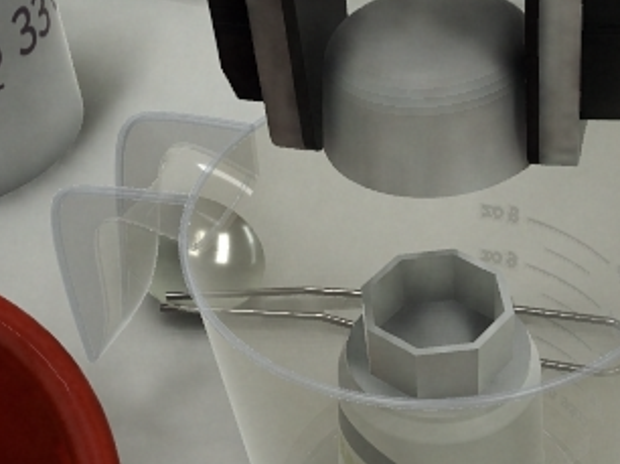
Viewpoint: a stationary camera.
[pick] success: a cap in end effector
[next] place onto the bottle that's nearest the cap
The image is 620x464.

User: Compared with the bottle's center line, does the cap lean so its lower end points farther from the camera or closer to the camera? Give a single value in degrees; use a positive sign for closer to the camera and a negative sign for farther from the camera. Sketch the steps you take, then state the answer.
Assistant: If it were straight, the cap would be seen about 54° from end-on
It's seen about 55° from end-on
Its top leans 55 - 54 = 1° farther from the camera, so its lower end points closer to the camera
Final answer: 1

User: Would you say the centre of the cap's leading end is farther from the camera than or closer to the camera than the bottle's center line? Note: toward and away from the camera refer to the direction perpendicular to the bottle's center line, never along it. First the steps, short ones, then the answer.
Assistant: Lower end at (435, 127), bottle at (436, 299)
Gap along the axis ≈ 41.4 mm
Pushed straight on, it lands at (440, 331)
Its miss has a component of 31.8 px closer to the camera
Scale that way ≈ 4.24 px/mm
Offset = 31.8 / 4.24 = 7.5 mm
Final answer: Closer

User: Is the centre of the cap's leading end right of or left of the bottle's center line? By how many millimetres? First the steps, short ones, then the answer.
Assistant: Lower end at (435, 127), bottle at (436, 299)
Gap along the axis ≈ 41.4 mm
Pushed straight on, it lands at (440, 331)
Its miss has a component of 3.4 px right
Scale that way ≈ 6.04 px/mm
Offset = 3.4 / 6.04 = 0.6 mm
Final answer: Right, 0.6 mm

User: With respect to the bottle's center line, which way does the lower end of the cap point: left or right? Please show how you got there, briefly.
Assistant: Lower end at (435, 127)
10 mm back along its center line: (431, 66)
If it were straight, that would be at (433, 67)
The difference has a component of 2.5 px left
At about 7.43 px/mm, that's 2.5 / 7.43 = 0.3 mm
Its top leans asin(0.3 / 10) = 2° that way, so its lower end points right
Final answer: Right

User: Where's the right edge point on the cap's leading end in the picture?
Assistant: (551, 119)

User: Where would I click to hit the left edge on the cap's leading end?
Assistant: (322, 135)

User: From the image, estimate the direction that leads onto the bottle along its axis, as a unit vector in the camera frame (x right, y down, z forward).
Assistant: [0.12, 0.73, 0.67]

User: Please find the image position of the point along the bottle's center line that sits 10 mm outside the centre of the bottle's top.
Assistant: (434, 256)

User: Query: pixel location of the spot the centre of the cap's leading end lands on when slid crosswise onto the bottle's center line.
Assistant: (430, 97)

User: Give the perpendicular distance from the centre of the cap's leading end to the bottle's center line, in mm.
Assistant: 7.5 mm
